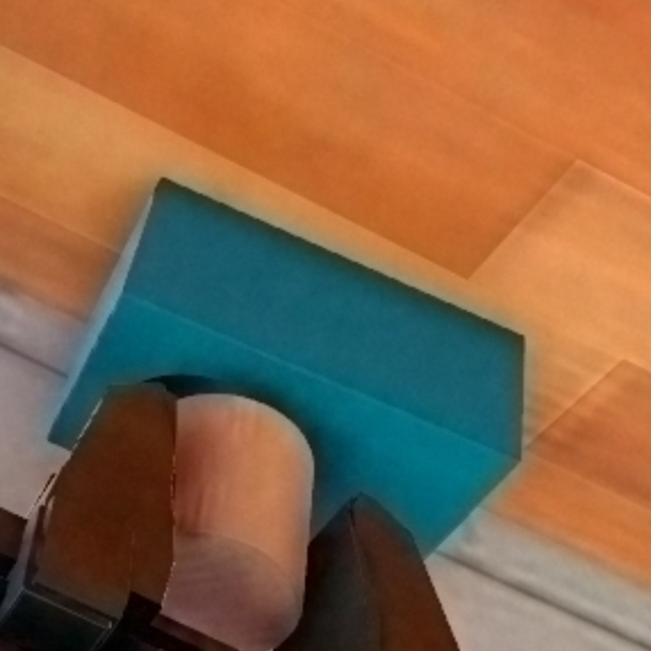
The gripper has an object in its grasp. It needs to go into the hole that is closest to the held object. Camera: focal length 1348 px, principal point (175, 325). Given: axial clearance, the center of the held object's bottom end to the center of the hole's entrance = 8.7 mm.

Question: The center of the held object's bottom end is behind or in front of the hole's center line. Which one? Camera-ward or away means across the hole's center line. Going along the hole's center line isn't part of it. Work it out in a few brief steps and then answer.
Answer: Leading end at (223, 459), hole at (198, 436)
Gap along the axis ≈ 8.7 mm
Pushed straight in, it lands at (232, 419)
Its miss has a component of 25.2 px toward the viewer
Scale that way ≈ 3.95 px/mm
Offset = 25.2 / 3.95 = 6.4 mm
=> In front
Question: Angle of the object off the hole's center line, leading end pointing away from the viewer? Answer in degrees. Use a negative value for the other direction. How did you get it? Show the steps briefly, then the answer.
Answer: Leading end at (223, 459)
20 mm back along its center line: (208, 554)
If it were straight, that would be at (199, 561)
The difference has a component of 8.0 px toward the viewer
At about 3.95 px/mm, that's 8.0 / 3.95 = 2.0 mm
Its rear end leans asin(2.0 / 20) = 6° that way, so its leading end points away from the viewer
=> 6
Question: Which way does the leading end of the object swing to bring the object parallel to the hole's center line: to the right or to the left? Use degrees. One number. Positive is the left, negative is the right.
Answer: -3
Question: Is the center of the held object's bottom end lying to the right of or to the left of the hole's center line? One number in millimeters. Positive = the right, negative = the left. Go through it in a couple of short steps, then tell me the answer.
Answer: Leading end at (223, 459), hole at (198, 436)
Gap along the axis ≈ 8.7 mm
Pushed straight in, it lands at (232, 419)
Its miss has a component of 29.6 px to the right
Scale that way ≈ 6.06 px/mm
Offset = 29.6 / 6.06 = 4.9 mm
=> 4.9
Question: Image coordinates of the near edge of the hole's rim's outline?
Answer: (211, 378)
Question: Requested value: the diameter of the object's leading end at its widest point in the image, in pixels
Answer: 181
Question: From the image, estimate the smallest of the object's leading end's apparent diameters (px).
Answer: 128
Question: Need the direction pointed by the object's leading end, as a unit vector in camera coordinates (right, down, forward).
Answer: [0.14, -0.62, 0.77]
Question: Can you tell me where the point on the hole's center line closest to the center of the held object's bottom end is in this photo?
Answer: (188, 476)
